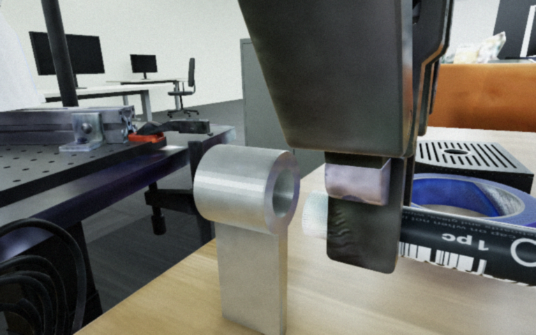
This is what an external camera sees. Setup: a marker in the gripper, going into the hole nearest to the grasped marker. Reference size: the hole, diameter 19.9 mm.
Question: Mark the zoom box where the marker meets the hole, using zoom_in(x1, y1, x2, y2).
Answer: zoom_in(180, 5, 510, 335)
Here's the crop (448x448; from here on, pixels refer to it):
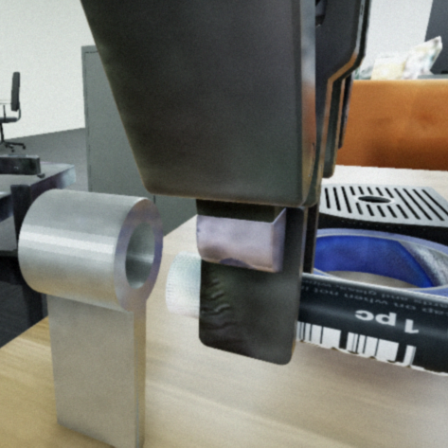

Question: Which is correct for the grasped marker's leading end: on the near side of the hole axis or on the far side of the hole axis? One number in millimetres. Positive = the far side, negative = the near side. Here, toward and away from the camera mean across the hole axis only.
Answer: 3

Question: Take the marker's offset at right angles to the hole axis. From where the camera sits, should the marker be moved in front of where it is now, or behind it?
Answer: in front

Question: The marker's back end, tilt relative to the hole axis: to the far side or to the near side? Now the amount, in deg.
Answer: 1 degree to the near side

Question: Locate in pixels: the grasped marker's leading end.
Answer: (177, 281)

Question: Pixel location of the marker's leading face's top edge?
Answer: (183, 250)

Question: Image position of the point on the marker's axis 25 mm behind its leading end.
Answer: (266, 299)

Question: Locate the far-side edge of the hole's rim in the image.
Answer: (153, 258)

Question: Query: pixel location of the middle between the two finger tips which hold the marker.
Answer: (257, 326)

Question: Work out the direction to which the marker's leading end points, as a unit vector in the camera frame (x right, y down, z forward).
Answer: [-0.87, -0.12, 0.48]

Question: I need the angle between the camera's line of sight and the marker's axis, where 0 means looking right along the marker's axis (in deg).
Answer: 70

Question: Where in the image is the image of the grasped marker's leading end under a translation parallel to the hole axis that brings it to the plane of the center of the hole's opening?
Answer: (142, 275)
